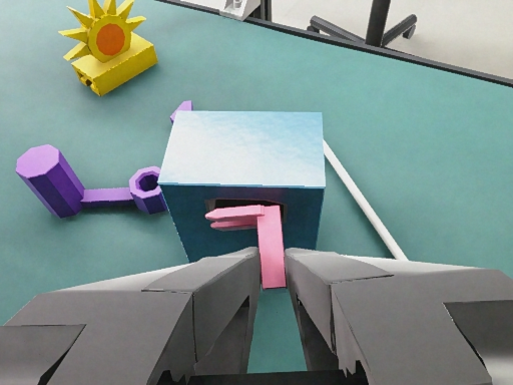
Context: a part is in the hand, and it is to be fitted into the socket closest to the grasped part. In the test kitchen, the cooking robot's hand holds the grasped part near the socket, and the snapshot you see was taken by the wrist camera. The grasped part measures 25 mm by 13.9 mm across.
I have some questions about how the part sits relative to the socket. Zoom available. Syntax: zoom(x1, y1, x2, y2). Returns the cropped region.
zoom(200, 160, 330, 290)
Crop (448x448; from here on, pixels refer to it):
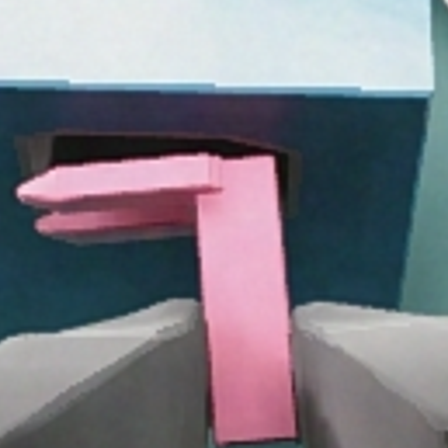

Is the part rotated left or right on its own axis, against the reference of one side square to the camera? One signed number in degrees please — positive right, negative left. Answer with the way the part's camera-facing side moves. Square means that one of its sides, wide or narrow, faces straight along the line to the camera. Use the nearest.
-5

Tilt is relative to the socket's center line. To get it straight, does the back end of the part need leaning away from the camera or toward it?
Toward the camera

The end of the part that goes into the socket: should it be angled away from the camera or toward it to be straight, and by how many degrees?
Away from the camera, 12°

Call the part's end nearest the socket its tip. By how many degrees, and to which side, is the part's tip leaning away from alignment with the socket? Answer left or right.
8 degrees, left

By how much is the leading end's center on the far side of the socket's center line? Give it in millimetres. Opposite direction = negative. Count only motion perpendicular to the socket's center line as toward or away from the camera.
-5

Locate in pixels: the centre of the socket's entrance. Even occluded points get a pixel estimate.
(160, 180)

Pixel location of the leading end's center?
(151, 185)

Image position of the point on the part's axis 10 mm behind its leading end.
(156, 280)

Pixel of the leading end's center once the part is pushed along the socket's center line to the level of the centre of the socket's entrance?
(154, 151)

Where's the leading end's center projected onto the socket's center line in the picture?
(157, 213)

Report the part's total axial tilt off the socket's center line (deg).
14
